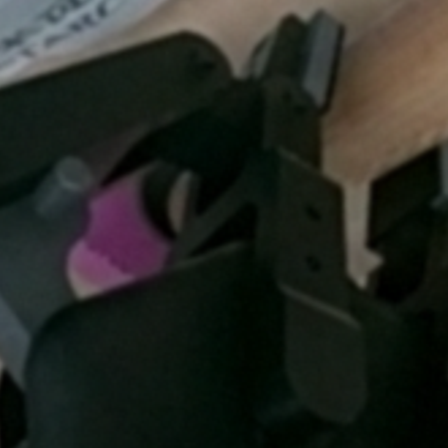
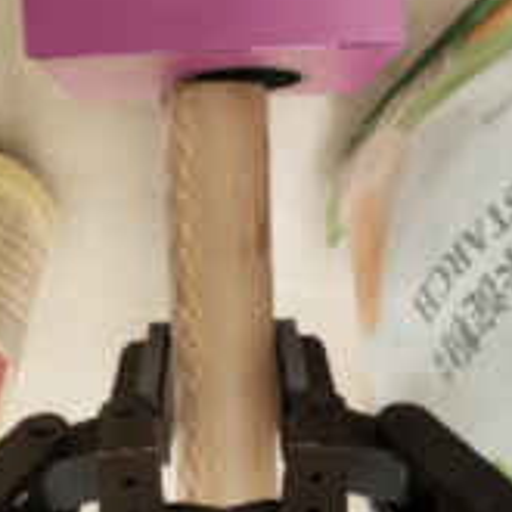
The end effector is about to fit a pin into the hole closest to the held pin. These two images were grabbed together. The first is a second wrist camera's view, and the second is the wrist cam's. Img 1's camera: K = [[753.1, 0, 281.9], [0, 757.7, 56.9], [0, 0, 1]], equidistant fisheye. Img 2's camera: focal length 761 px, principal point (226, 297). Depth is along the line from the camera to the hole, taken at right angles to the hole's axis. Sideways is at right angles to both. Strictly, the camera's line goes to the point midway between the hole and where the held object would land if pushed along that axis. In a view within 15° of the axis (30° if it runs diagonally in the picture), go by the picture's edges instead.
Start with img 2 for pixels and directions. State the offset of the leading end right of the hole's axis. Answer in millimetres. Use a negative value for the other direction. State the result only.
-7.9
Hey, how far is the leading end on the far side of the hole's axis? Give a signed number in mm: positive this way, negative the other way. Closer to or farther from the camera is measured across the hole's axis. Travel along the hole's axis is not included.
-0.9
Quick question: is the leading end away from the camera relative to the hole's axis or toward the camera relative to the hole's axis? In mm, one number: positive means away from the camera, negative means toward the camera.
-0.9
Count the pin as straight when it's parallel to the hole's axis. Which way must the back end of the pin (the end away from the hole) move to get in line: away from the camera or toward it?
Toward it
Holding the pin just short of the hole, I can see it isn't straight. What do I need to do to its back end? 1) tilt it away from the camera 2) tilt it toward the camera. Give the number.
2
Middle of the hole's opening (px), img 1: (187, 197)
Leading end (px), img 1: (209, 212)
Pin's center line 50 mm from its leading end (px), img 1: (298, 155)
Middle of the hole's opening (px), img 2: (244, 81)
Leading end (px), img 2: (213, 87)
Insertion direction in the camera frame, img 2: [-0.04, -1.00, -0.07]
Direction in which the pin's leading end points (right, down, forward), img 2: [-0.03, -0.99, -0.14]
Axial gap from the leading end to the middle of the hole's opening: 1.5 mm
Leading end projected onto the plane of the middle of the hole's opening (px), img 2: (213, 81)
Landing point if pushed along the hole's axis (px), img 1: (207, 213)
